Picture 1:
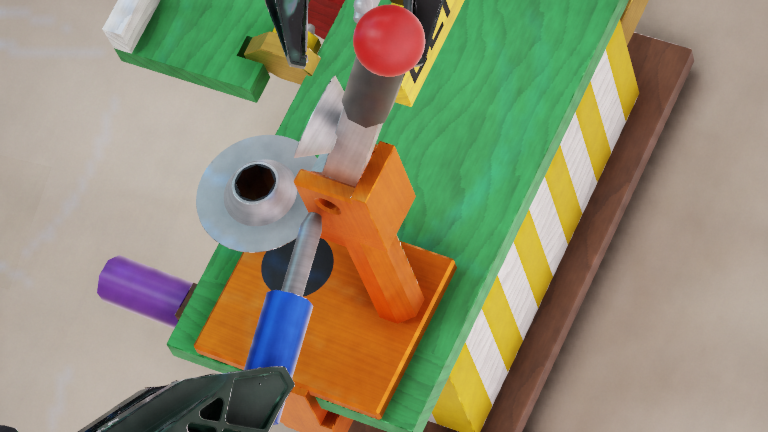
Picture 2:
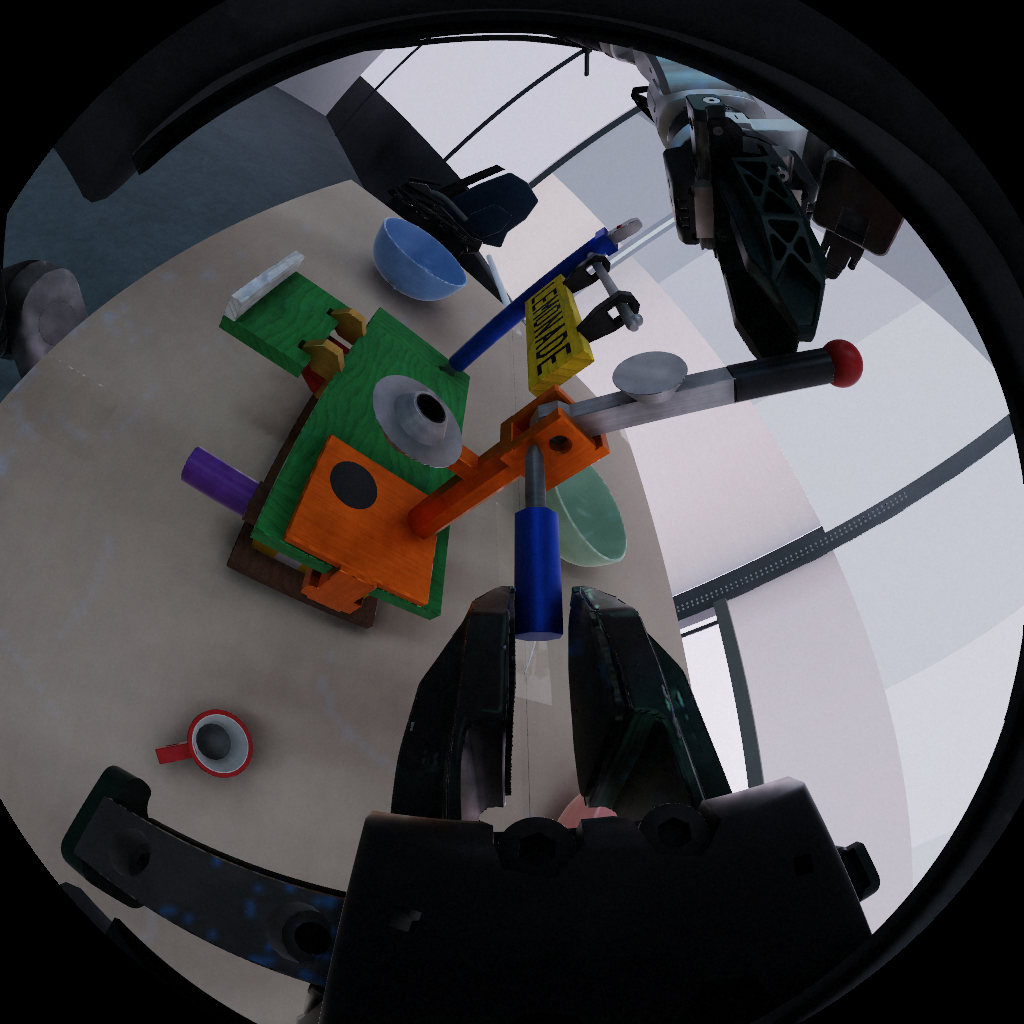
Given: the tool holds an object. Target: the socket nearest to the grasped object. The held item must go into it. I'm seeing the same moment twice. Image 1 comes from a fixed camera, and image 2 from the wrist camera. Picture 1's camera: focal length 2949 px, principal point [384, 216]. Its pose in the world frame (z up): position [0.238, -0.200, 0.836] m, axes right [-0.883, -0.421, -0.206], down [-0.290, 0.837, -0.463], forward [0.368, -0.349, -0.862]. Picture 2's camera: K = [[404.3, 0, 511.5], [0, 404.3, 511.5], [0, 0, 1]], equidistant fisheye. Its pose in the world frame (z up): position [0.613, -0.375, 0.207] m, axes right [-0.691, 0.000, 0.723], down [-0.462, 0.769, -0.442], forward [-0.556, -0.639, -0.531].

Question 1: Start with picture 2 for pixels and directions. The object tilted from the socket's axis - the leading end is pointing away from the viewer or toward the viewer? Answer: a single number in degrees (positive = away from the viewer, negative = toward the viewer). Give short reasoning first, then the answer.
Leading end at [534, 448]
50 mm back along its center line: [537, 605]
If it were straight, that would be at [538, 591]
The difference has a component of 16.3 px away from the viewer
At about 1.83 px/mm, that's 16.3 / 1.83 = 8.9 mm
Its rear end leans asin(8.9 / 50) = 10° that way, so its leading end points toward the viewer
Answer: -10
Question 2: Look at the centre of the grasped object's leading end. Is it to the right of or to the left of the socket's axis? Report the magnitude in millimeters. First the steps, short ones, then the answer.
Leading end at [534, 448], socket at [559, 444]
Gap along the axis ≈ 0.9 mm
Pushed straight in, it lands at [533, 446]
Its miss has a component of 25.3 px to the left
Scale that way ≈ 3.17 px/mm
Offset = 25.3 / 3.17 = 8.0 mm
Answer: Left, 8.0 mm
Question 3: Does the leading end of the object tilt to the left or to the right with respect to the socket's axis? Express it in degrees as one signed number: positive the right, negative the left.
1
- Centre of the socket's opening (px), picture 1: [327, 205]
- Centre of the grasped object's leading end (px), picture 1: [315, 214]
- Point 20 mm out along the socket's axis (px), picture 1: [295, 269]
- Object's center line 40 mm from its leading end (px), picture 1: [274, 352]
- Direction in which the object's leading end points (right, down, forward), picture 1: [0.27, -0.92, 0.27]
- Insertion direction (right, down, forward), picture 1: [0.42, -0.84, 0.34]
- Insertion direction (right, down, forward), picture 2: [0.01, -0.78, 0.63]
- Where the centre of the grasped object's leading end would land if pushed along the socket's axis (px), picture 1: [316, 211]
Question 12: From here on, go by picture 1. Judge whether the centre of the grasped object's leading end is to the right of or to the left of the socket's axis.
Left
